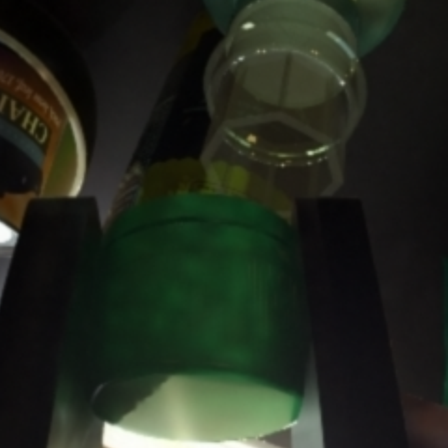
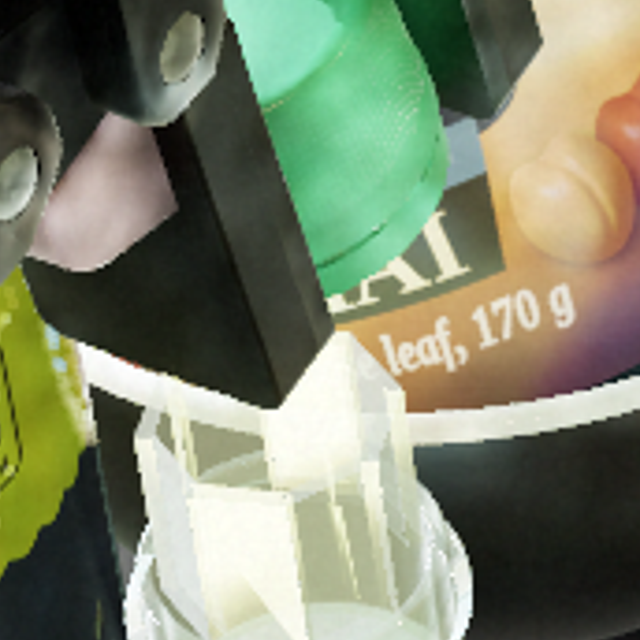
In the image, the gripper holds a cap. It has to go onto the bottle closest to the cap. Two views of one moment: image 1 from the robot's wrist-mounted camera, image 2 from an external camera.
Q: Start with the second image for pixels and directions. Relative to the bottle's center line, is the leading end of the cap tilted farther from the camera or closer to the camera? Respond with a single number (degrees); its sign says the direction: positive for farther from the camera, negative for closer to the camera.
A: +4
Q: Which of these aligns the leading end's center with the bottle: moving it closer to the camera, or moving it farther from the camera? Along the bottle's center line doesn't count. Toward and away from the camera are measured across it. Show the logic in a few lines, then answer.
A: The second image: leading end at [290, 189], bottle at [268, 413]
The first image: leading end at [201, 257], bottle at [271, 170]
Let g be the gap along the axis, d the offset away from the second image's camera, and s the offset to the right in the second image
s ≈ 4.2 mm
In the second image it looks 16.1 mm out along the axis: 0.73 g + 0.68 d = 16.1
In the first image it looks -6.5 mm across the axis (right is positive): -0.72 d - 0.7 s = -6.5
Solving: g = 17.4 mm, d = 4.9 mm
Answer: Closer
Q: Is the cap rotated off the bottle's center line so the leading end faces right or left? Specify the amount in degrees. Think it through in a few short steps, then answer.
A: Leading end at [290, 189]
10 mm back along its center line: [250, 99]
If it were straight, that would be at [275, 88]
The difference has a component of 26.3 px left
At about 13.74 px/mm, that's 26.3 / 13.74 = 1.9 mm
Its rear end leans asin(1.9 / 10) = 11° that way, so its leading end points right
Answer: Right, 11 degrees
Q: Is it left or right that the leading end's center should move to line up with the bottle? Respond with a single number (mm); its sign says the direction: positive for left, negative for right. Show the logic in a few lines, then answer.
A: Leading end at [290, 189], bottle at [268, 413]
Gap along the axis ≈ 17.3 mm
Pushed straight on, it lands at [317, 360]
Its miss has a component of 56.4 px right
Scale that way ≈ 13.33 px/mm
Offset = 56.4 / 13.33 = 4.2 mm
Answer: +4.2
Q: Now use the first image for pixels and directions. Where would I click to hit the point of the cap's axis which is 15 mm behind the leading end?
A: [197, 371]
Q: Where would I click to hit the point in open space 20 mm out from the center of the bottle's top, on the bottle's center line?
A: [251, 282]
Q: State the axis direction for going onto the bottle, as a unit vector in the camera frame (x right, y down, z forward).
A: [0.21, -0.75, 0.62]
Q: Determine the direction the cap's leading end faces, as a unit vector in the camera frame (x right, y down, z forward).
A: [0.04, -0.83, 0.56]
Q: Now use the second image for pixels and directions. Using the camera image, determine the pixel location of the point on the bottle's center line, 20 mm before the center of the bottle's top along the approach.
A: [236, 216]
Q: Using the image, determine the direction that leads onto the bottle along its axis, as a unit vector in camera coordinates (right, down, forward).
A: [0.09, 0.74, 0.67]
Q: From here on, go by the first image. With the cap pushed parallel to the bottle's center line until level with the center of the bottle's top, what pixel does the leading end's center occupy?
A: [225, 164]
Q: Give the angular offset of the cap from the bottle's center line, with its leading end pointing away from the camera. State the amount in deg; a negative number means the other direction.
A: -5
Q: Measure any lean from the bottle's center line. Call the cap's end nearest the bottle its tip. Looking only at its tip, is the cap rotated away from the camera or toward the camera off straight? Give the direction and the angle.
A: Toward the camera, 5°
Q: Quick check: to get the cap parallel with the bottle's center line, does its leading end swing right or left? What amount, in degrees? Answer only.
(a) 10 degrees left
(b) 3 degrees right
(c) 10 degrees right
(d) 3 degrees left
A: c
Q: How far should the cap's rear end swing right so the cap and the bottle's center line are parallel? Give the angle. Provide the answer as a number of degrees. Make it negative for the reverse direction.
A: -10
